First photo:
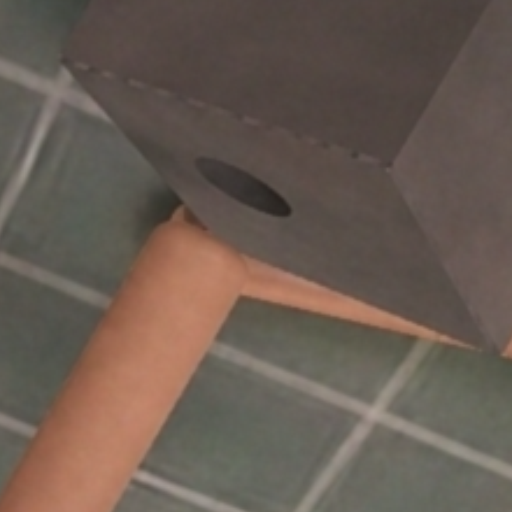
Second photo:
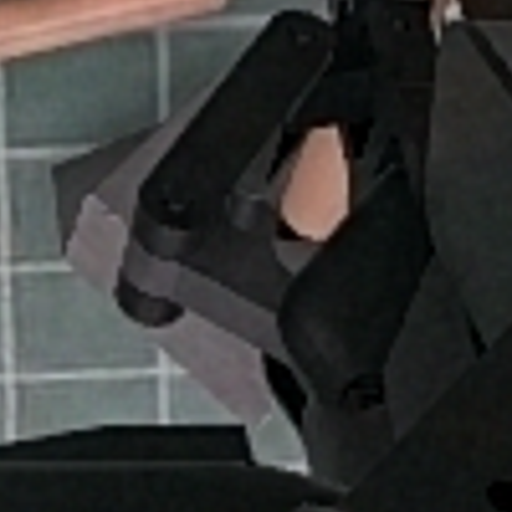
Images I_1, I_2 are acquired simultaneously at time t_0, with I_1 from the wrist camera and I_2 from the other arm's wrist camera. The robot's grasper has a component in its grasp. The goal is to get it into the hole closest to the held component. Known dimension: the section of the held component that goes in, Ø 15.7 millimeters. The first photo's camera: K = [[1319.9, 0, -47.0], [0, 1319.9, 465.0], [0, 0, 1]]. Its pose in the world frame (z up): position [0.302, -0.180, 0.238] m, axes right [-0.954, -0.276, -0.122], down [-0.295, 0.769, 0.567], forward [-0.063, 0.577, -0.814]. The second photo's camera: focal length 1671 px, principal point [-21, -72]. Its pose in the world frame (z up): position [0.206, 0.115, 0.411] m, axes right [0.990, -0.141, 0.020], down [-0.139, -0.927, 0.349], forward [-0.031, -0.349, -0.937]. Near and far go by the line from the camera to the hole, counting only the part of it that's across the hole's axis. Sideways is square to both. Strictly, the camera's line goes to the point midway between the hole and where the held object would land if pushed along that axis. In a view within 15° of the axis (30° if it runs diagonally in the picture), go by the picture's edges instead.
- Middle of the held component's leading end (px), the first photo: [210, 238]
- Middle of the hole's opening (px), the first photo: [242, 187]
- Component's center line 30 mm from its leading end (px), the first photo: [107, 415]
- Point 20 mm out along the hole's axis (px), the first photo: [175, 300]
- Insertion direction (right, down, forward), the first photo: [0.51, -0.86, -0.03]
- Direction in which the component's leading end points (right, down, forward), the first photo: [0.49, -0.86, -0.11]
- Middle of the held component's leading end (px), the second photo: [310, 216]
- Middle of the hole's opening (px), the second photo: [288, 211]
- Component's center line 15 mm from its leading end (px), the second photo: [326, 182]
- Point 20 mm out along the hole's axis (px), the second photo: [310, 172]
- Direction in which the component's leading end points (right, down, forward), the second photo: [-0.10, 0.67, 0.74]
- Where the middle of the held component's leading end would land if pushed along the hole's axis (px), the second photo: [299, 236]
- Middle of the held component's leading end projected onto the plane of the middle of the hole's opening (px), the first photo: [247, 175]
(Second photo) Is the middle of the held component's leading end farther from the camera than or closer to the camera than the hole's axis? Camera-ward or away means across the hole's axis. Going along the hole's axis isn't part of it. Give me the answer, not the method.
Closer
